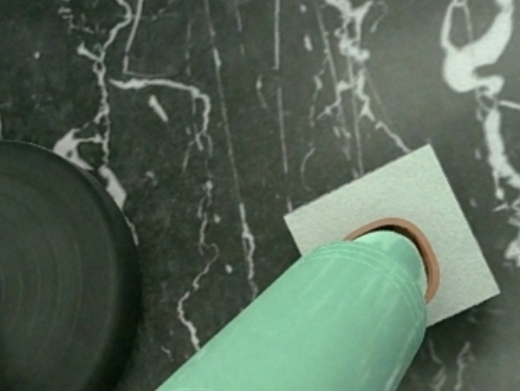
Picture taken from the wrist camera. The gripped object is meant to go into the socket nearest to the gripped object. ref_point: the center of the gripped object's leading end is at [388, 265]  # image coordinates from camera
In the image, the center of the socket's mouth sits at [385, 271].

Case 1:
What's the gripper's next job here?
Swing the gripped object's tail end 14° to the right and 15° toward the top of the picture, pivoting on its leading end. Move the gripped object 1.9 mm toward the bottom of the picture. Then guide it straight in.
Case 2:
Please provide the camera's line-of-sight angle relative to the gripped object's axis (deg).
20°
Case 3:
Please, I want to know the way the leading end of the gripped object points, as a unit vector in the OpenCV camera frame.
[0.44, -0.38, 0.81]
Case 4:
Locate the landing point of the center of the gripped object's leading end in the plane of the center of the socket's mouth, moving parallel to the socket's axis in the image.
[385, 263]
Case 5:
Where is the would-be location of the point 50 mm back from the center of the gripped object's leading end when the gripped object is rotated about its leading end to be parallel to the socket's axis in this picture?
[400, 271]
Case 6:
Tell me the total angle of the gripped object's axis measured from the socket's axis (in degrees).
21°
